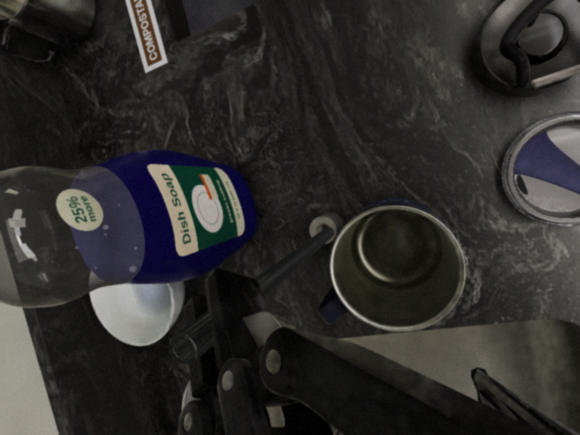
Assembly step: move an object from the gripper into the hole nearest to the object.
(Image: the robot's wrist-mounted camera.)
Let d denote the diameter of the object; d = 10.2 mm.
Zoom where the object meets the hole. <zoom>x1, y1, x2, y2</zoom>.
<zoom>300, 190, 400, 290</zoom>
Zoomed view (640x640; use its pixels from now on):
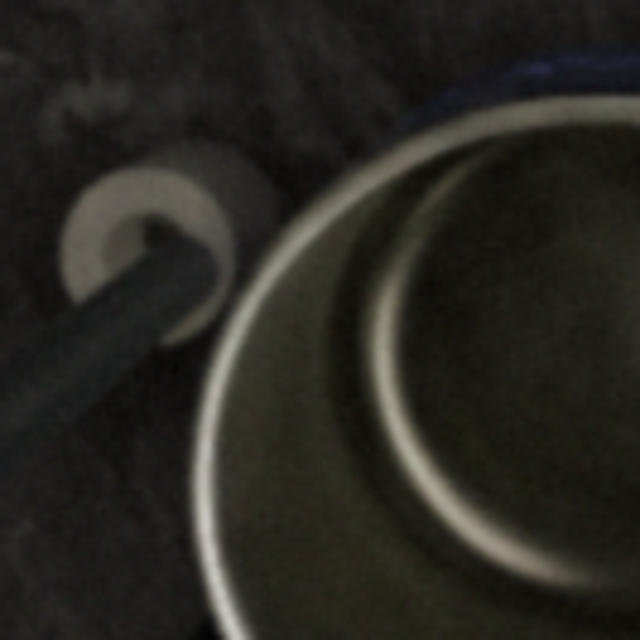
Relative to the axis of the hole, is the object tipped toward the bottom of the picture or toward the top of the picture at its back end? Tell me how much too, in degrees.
down, 1°
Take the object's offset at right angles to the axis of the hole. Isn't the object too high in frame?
No
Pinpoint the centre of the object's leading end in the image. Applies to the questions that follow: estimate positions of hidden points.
(183, 271)
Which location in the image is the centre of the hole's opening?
(146, 257)
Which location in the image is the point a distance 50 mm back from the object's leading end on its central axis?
(96, 342)
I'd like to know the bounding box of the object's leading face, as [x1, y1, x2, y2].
[148, 236, 219, 307]
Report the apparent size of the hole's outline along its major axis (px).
93 px
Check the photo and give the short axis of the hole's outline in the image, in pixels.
88 px
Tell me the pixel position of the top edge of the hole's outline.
(147, 211)
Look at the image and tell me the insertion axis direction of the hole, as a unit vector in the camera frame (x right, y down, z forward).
[0.31, -0.12, 0.94]
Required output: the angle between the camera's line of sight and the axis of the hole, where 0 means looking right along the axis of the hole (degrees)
15°
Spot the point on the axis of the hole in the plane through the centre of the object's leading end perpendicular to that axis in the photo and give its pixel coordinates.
(143, 259)
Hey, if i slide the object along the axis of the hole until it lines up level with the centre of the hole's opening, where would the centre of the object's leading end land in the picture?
(186, 269)
